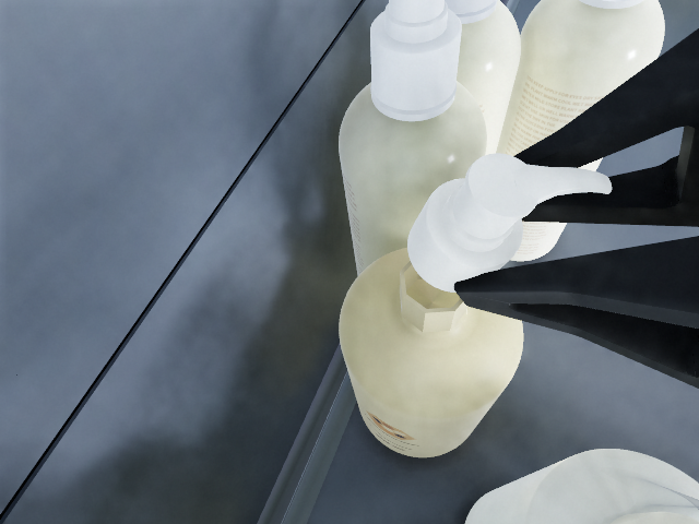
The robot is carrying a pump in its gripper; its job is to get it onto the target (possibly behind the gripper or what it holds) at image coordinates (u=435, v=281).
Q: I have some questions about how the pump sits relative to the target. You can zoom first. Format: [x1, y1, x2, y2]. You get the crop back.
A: [310, 60, 610, 360]
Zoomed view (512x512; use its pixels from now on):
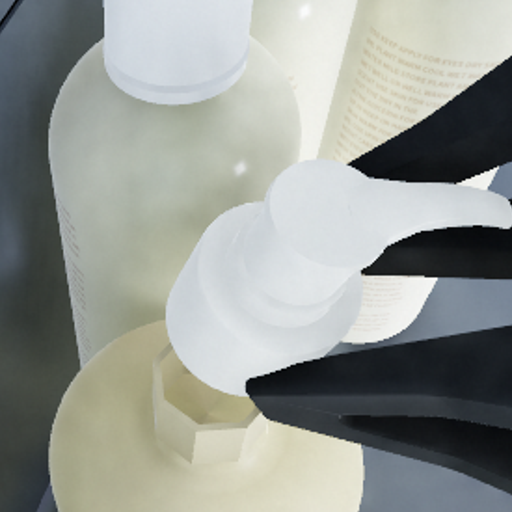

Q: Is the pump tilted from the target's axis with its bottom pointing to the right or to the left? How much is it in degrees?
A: left, 13°

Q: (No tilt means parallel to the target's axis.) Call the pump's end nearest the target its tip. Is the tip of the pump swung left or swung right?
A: It's swung left.

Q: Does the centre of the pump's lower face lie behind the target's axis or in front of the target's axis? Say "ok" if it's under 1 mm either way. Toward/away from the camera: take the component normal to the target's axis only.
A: behind

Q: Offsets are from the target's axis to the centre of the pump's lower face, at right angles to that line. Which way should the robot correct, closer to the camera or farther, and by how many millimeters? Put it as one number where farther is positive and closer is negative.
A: -9.0 mm

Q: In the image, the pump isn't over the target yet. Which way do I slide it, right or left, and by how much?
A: Left, 3.6 mm

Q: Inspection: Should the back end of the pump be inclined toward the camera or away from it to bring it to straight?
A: The back end should be inclined 7° away from the camera.

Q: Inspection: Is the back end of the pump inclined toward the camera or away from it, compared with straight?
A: The back end is inclined 7° toward the camera.

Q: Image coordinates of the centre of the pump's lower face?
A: (242,322)

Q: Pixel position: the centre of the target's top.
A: (213,376)

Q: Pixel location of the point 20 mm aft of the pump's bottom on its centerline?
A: (280,274)

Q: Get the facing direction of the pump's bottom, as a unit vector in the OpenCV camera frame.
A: [-0.10, 0.37, 0.93]

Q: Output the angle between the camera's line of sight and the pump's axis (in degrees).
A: 30°

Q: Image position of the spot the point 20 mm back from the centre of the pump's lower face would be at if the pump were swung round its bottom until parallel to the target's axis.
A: (254,257)

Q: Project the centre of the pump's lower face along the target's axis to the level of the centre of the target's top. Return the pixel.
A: (238,340)
